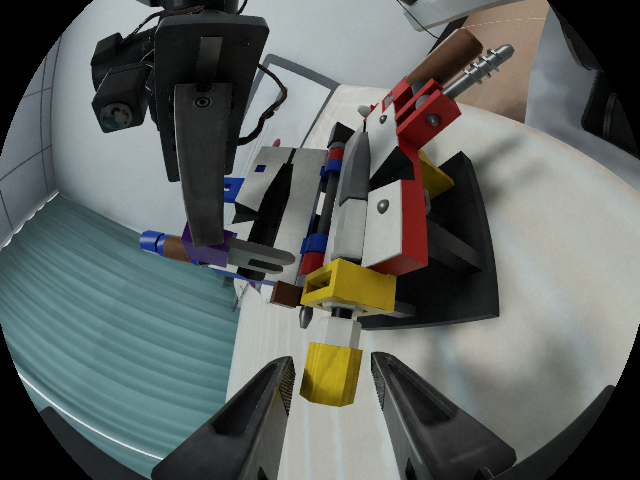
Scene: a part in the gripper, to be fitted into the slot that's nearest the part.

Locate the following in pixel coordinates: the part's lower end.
(287, 266)

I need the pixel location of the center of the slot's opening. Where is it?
(317, 283)

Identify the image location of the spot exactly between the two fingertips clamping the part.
(209, 253)

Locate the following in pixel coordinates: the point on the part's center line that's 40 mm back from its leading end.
(193, 242)

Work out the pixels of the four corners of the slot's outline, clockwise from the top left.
(307, 281), (332, 269), (329, 285), (304, 293)

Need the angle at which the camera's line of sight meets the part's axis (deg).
76°

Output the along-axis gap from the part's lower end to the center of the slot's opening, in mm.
13.8 mm

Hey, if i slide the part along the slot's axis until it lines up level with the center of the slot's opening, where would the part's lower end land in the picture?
(317, 276)

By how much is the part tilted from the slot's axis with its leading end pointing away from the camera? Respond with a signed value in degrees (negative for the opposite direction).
1

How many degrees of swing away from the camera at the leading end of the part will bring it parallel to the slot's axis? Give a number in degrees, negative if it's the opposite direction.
-1

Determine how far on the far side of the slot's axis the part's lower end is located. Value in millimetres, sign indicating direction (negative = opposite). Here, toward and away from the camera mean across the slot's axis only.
2.5

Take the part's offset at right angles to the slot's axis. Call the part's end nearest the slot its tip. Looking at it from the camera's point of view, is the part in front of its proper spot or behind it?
behind

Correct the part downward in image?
Yes

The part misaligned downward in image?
No

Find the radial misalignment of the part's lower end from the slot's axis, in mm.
3.8 mm
